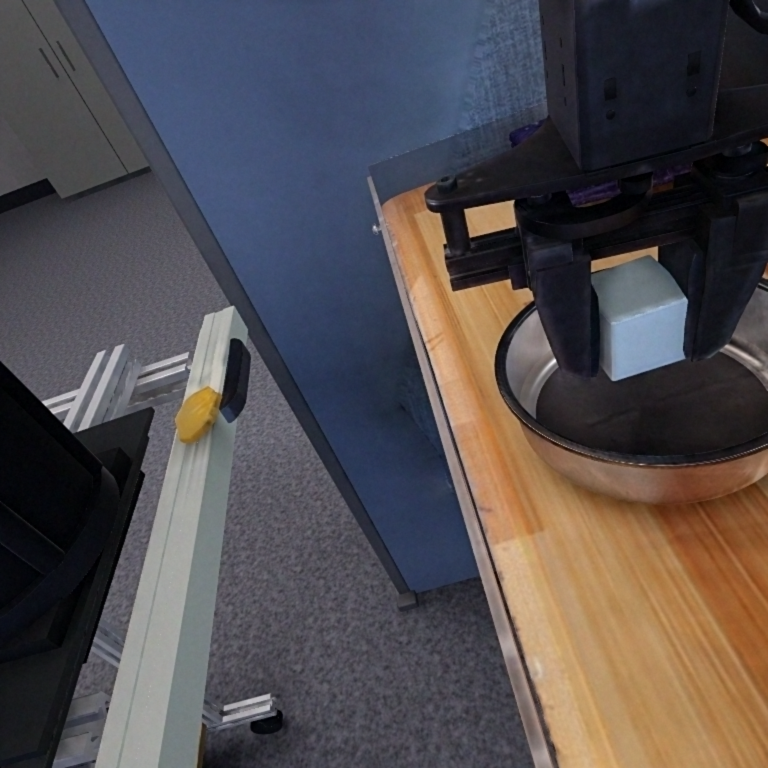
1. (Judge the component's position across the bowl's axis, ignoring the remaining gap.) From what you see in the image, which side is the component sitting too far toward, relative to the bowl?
The left
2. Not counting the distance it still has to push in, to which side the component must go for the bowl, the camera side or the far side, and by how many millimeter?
To the far side, 2.0 mm.
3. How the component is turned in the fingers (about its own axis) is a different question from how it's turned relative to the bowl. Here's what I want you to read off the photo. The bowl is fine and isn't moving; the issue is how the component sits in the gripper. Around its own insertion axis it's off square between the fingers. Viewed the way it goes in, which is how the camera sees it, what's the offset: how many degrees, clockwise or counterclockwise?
11 degrees counterclockwise
